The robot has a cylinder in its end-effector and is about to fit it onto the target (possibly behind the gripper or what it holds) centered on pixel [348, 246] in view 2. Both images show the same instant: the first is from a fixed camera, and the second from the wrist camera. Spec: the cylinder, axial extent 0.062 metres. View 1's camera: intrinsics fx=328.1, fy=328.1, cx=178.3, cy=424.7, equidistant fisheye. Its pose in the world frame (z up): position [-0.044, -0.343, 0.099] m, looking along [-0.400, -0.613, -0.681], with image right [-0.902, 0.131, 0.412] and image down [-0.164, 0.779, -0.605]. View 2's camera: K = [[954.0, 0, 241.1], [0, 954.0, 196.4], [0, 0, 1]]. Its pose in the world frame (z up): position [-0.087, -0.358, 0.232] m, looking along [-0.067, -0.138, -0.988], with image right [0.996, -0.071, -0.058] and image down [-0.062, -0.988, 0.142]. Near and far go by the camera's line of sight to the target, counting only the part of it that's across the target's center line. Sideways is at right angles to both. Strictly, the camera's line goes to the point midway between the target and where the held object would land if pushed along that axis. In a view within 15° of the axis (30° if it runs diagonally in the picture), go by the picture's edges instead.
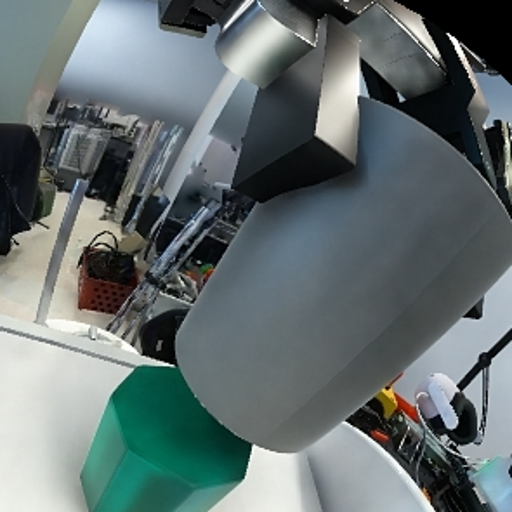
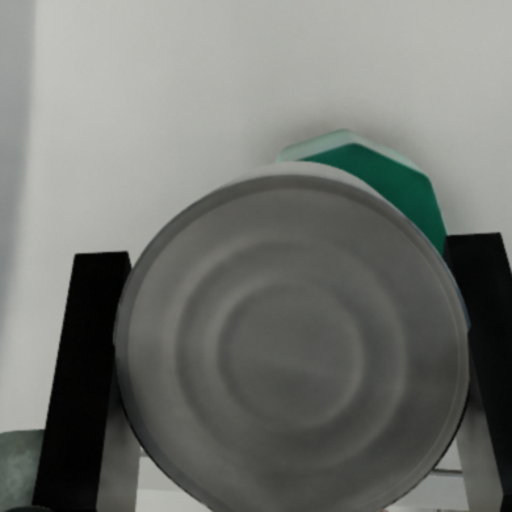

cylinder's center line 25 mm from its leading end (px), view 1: (318,303)
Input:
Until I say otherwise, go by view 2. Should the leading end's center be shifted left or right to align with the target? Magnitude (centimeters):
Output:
right, 1.0 cm
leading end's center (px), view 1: (252,378)
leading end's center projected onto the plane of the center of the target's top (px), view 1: (222,417)
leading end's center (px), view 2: (296,277)
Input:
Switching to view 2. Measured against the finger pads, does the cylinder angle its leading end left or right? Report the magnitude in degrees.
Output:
right, 1°
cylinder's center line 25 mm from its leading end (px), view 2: (294,302)
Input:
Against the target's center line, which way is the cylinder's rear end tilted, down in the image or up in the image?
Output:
up
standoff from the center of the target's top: 1.5 cm
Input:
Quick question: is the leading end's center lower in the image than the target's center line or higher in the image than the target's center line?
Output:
lower
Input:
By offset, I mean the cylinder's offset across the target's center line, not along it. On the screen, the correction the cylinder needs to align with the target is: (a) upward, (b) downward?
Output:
(a) upward
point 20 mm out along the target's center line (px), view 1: (229,359)
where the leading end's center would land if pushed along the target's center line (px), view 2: (296,260)
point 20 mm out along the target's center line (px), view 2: (354,268)
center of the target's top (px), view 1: (189,416)
